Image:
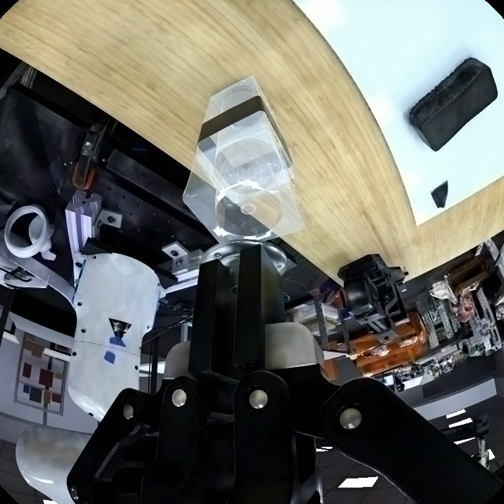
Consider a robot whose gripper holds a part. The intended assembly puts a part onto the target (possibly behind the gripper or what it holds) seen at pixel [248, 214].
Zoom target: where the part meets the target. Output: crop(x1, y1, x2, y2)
crop(160, 80, 400, 320)
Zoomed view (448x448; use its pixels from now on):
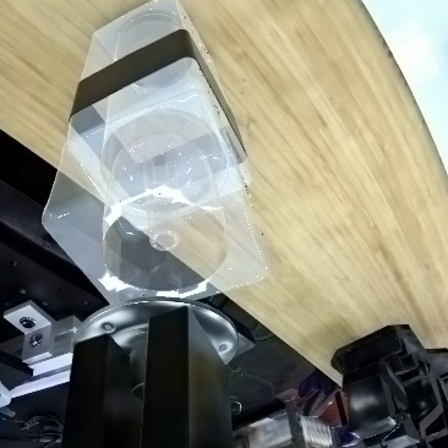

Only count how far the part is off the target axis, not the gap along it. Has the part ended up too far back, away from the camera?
No

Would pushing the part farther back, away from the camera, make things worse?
No

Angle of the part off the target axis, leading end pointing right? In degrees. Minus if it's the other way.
0

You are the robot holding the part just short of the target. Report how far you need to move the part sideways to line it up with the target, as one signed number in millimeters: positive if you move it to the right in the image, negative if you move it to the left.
+3.2 mm

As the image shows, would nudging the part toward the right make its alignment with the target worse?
No

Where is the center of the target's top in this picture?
(165, 251)

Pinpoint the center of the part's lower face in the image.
(155, 347)

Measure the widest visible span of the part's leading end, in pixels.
165 px

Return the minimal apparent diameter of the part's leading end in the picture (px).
89 px

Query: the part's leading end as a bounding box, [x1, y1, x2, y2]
[73, 295, 238, 384]

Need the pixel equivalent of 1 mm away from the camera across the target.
2.8

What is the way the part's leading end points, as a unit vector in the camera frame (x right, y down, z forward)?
[-0.06, -0.82, 0.58]

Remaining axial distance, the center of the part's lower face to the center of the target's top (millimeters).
31.4 mm

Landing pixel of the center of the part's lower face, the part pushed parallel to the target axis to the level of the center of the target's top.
(151, 233)

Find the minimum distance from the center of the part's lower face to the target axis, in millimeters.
7.1 mm
